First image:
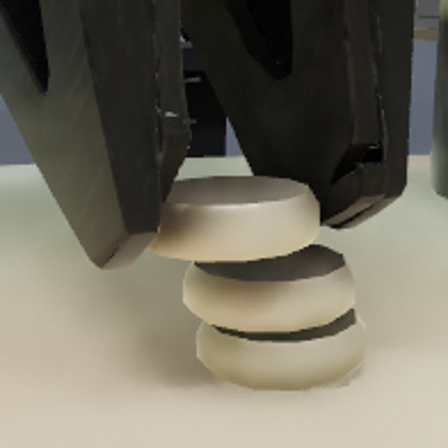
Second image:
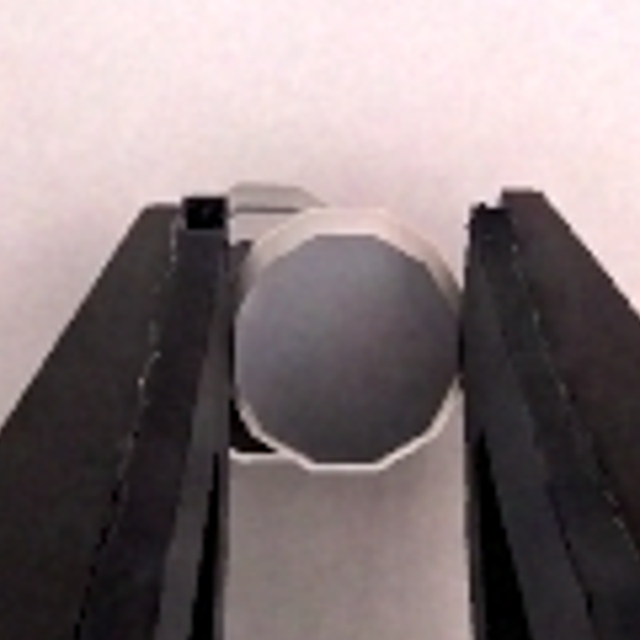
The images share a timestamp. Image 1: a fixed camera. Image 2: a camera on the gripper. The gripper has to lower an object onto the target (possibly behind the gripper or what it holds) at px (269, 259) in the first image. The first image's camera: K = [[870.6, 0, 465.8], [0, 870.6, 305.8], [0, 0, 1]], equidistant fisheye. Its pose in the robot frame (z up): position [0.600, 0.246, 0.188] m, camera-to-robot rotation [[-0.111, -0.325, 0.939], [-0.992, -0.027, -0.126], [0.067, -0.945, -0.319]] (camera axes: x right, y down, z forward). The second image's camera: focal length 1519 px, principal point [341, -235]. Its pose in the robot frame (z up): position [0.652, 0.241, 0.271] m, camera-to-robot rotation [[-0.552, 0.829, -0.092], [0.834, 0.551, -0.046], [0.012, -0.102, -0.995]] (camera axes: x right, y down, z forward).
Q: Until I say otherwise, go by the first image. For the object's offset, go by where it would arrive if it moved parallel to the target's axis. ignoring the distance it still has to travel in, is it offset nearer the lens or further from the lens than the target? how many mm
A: nearer the lens, 3.9 mm

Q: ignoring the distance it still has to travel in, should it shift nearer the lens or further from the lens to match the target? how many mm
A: further from the lens, 3.9 mm
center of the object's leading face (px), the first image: [228, 240]
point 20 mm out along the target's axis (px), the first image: [274, 41]
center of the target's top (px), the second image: [268, 344]
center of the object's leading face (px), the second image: [344, 327]
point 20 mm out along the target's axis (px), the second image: [255, 447]
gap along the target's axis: 2.9 mm
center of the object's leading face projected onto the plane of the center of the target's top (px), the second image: [343, 316]
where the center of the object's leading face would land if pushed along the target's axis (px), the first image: [229, 271]

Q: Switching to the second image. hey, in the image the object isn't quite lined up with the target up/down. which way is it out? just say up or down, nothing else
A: up
